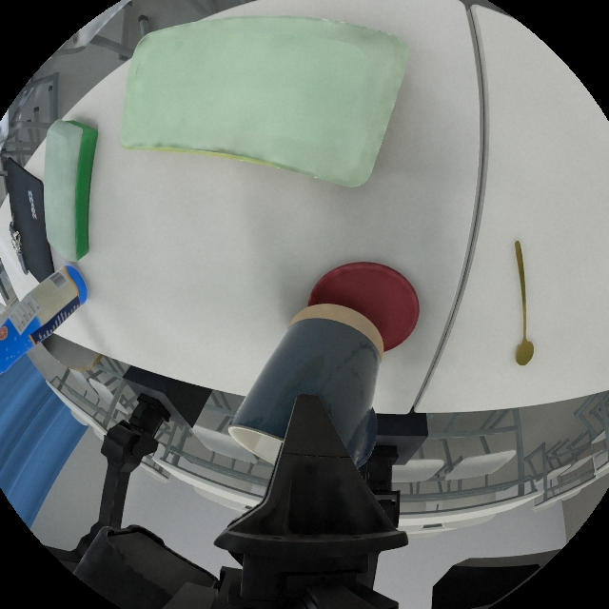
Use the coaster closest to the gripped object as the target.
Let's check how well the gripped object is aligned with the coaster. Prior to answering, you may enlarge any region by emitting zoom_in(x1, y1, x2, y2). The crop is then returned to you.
zoom_in(230, 180, 490, 440)
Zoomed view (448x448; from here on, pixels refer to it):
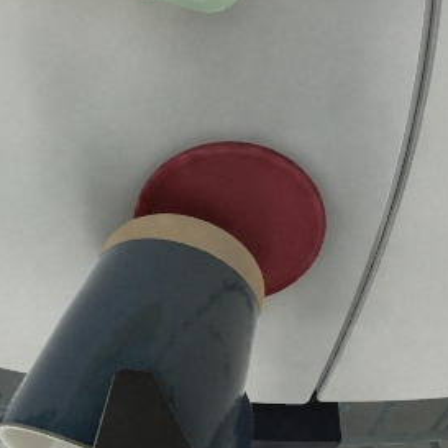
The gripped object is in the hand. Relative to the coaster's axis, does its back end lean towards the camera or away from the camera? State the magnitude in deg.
4° away
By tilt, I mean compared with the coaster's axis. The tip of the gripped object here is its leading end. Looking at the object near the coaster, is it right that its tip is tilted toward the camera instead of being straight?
Yes
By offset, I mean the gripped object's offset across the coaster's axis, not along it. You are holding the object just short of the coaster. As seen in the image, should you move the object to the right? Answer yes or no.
Yes
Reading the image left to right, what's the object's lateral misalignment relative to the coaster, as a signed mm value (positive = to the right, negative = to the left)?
-19.5 mm
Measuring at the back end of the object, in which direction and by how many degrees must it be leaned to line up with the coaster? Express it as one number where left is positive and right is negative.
-10°
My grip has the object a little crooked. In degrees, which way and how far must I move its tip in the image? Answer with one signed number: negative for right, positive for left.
10°
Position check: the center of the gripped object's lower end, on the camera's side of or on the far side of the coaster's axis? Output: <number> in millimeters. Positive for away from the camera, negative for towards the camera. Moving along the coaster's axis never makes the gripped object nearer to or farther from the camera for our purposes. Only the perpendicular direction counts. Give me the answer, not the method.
18.7
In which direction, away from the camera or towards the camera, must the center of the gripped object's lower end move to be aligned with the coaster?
towards
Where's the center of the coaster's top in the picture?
(229, 235)
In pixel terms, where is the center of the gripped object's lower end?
(183, 275)
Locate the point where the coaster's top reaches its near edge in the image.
(238, 144)
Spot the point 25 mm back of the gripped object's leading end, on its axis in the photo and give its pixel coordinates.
(168, 315)
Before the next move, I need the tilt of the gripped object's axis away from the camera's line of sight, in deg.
49
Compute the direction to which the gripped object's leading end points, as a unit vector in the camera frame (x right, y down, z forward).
[0.36, -0.60, 0.71]
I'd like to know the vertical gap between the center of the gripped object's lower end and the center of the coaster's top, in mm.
9.3
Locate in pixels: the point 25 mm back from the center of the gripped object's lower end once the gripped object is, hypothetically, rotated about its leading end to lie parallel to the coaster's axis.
(177, 314)
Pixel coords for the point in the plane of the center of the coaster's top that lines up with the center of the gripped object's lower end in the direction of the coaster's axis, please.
(185, 262)
